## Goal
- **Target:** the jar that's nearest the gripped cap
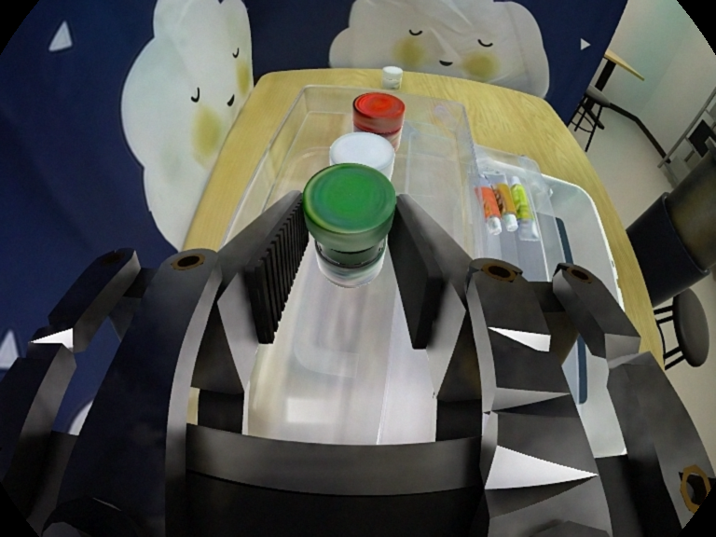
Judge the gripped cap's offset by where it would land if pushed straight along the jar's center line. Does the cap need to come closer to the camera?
No.
